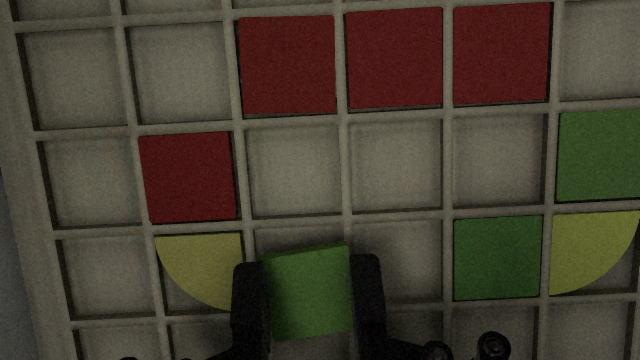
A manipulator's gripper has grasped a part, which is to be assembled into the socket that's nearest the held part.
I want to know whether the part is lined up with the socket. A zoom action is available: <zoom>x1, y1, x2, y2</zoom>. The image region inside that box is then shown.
<zoom>200, 160, 400, 360</zoom>
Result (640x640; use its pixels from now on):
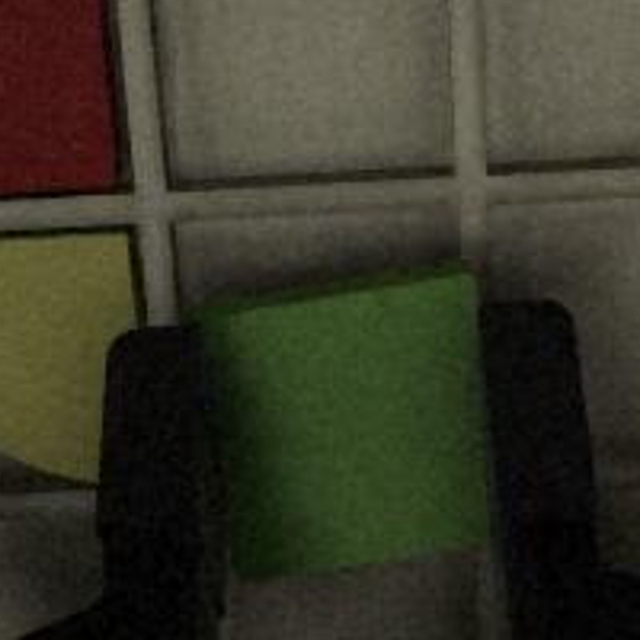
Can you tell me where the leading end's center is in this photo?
[352, 414]
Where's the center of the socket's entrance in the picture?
[322, 349]
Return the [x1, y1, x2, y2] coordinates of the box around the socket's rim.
[167, 205, 472, 486]
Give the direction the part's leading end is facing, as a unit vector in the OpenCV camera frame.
[-0.01, -0.24, 0.97]
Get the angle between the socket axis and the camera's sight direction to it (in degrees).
24
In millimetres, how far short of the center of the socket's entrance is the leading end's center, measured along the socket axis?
7.4 mm
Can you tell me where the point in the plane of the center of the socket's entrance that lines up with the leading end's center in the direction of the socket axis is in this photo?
[354, 379]
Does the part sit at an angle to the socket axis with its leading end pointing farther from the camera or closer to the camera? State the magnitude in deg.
0°
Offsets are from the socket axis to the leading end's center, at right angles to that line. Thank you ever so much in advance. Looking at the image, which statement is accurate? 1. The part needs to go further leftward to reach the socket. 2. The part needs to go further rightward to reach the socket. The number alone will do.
1
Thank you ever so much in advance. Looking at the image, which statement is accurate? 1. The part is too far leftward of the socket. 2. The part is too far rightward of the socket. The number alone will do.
2
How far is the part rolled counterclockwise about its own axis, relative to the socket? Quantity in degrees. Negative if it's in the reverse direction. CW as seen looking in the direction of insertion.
7
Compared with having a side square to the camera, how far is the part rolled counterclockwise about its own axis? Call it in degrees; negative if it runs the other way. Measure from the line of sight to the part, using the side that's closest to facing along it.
11
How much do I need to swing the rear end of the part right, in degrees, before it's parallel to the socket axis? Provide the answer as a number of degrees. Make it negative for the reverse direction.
-1
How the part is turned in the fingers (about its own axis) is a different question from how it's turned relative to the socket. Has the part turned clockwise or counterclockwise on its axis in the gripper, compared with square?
counterclockwise
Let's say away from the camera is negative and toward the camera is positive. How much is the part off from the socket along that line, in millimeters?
-2.9 mm
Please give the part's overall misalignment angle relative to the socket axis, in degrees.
1
